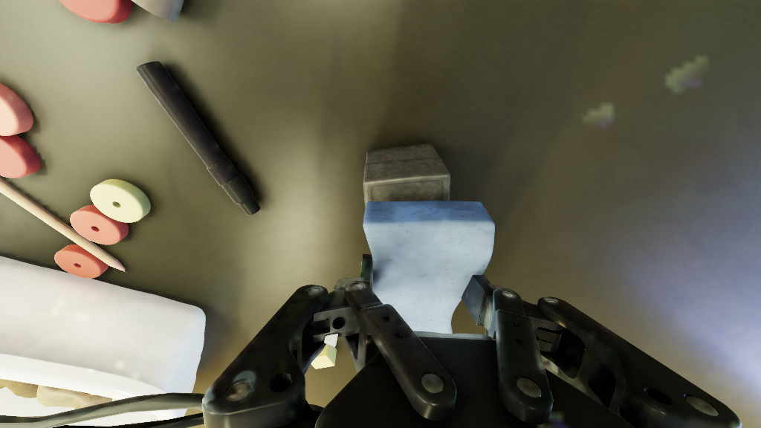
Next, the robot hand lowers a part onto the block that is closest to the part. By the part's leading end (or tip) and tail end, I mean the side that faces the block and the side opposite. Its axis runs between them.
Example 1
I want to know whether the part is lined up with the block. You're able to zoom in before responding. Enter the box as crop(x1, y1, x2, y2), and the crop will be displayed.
crop(290, 100, 590, 400)
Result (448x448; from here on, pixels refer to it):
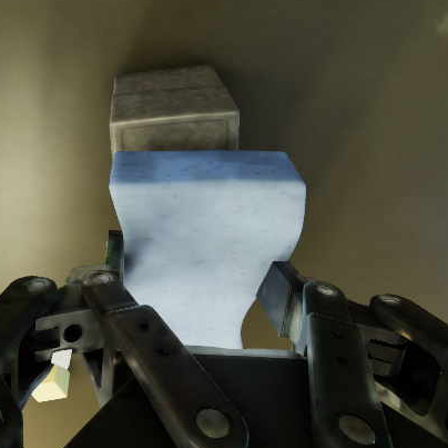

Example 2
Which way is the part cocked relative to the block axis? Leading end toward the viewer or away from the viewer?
Toward

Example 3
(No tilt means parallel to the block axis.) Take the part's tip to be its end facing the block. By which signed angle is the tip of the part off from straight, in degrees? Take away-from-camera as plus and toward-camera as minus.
-3.9°

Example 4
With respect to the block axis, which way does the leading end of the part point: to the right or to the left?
Right

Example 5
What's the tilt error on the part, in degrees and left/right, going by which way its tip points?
1.7° right

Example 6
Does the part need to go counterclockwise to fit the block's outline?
Yes

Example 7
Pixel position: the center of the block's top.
(178,237)

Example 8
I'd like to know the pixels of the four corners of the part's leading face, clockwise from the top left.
(115,140), (299,151), (231,317), (108,313)

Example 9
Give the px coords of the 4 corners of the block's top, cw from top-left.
(106,120), (242,108), (227,316), (136,322)

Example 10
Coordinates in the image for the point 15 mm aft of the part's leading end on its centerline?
(189,275)

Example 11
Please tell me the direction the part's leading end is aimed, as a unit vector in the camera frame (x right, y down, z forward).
[0.00, -0.62, 0.79]

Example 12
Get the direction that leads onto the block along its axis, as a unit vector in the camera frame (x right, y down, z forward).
[-0.01, -0.56, 0.83]

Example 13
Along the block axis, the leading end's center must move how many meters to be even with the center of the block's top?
0.0072 m

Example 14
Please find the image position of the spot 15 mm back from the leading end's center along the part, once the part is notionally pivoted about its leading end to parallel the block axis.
(190,273)

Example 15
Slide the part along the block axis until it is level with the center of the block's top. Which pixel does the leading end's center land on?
(183,236)
